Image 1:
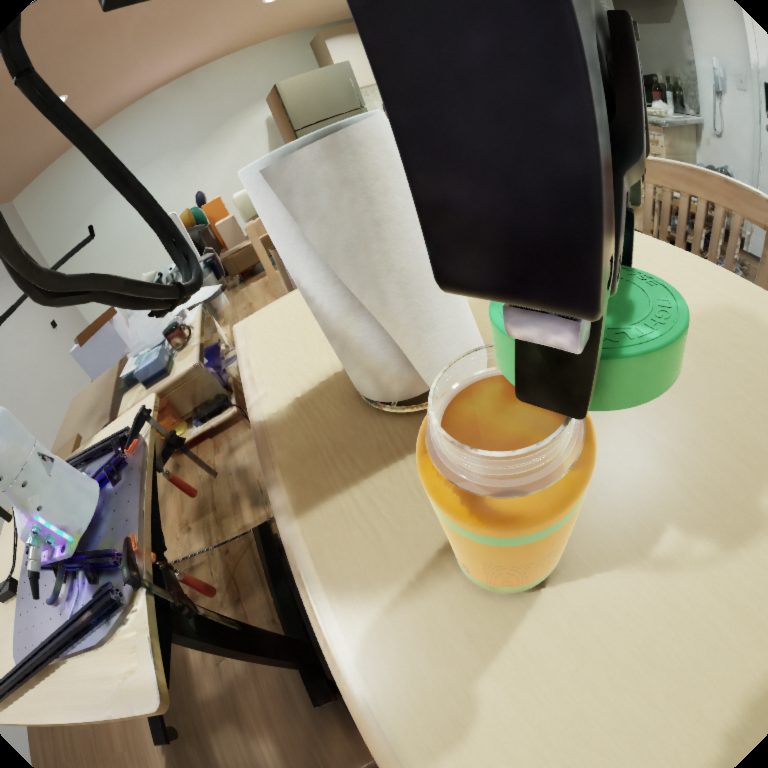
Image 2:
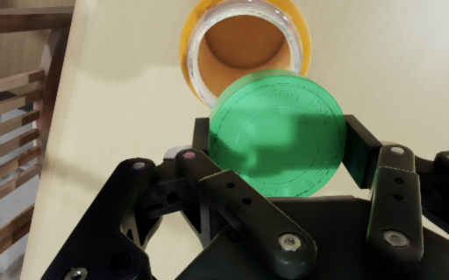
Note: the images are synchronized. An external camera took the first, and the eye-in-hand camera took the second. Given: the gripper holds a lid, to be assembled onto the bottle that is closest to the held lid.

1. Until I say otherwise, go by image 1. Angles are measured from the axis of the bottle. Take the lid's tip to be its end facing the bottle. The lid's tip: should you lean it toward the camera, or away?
away
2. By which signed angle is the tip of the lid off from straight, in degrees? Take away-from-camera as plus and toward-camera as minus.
-8°
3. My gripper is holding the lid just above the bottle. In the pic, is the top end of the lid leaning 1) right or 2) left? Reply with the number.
2
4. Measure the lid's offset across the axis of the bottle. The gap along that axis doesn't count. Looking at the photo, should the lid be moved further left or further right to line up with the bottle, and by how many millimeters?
Further left, 33.6 mm
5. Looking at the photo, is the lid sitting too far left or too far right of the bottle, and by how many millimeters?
Too far right, 33.6 mm
